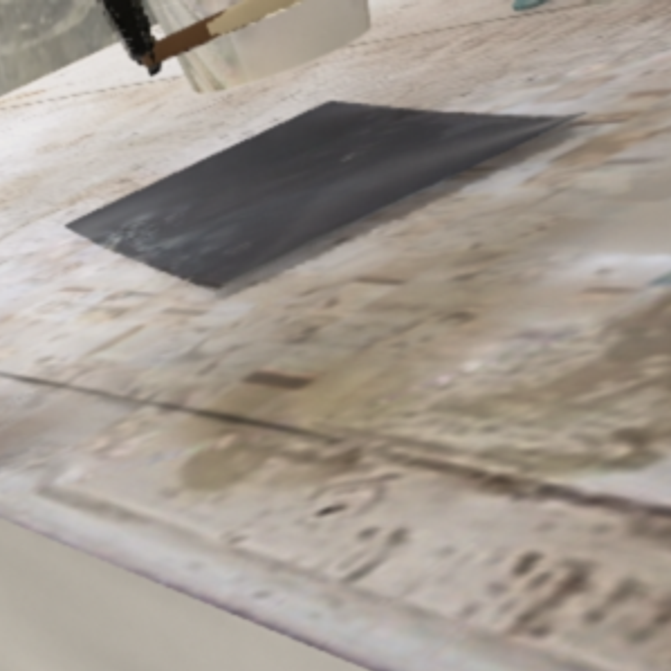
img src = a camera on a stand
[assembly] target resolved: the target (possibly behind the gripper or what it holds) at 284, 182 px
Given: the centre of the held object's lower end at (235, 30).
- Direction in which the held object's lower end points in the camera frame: [0.38, 0.89, 0.26]
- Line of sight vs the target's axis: 77.6 degrees
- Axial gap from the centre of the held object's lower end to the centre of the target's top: 33.9 mm
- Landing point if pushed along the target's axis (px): (285, 182)
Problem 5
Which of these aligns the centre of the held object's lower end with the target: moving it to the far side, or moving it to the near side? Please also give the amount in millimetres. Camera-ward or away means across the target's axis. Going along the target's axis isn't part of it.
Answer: Can't tell exactly from this view: probably between 3.0 mm to the near side and 7.0 mm to the far side. A closer look or another angle would help.
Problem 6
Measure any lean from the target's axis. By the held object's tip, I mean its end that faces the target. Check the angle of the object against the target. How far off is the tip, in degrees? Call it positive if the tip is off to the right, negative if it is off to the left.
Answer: +2.0°
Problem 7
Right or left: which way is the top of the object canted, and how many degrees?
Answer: Left, 2.0 degrees
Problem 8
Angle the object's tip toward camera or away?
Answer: away
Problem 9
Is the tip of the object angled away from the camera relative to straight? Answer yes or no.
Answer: no
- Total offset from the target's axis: 0.6 mm
